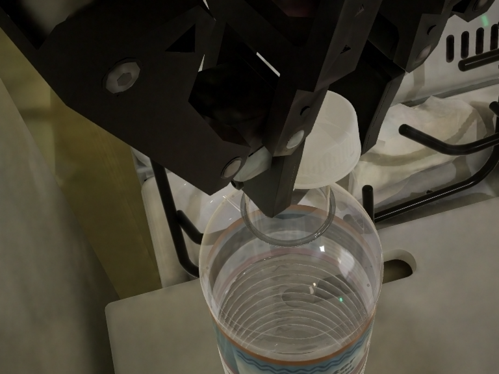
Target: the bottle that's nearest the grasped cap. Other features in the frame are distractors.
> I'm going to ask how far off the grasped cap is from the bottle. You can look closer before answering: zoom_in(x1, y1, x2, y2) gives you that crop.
zoom_in(170, 80, 430, 340)
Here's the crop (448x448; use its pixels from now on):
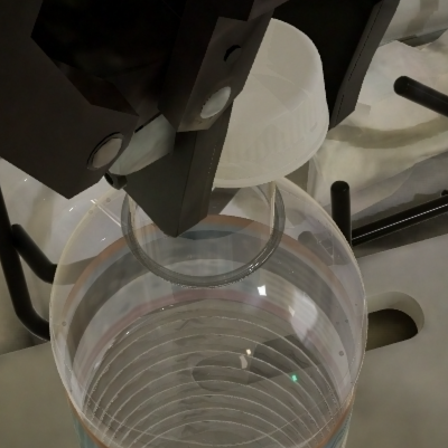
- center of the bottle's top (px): (203, 212)
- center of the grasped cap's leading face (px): (240, 124)
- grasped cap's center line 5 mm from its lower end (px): (236, 101)
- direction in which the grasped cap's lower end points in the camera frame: [0.18, 0.68, 0.71]
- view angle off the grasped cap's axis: 47°
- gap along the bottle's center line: 17 mm
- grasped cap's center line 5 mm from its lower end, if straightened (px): (240, 105)
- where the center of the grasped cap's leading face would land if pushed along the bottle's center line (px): (239, 182)

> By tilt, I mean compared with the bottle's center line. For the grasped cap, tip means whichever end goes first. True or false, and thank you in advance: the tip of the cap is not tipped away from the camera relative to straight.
True

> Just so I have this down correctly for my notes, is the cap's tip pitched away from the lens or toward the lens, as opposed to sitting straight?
Toward

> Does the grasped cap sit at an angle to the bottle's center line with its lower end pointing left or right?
right

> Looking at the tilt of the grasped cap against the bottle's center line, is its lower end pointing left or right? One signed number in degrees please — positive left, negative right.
-7

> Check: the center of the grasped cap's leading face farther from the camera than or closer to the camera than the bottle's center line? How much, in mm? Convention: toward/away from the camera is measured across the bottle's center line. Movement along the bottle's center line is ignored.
6 mm farther
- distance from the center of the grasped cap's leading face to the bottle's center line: 9 mm
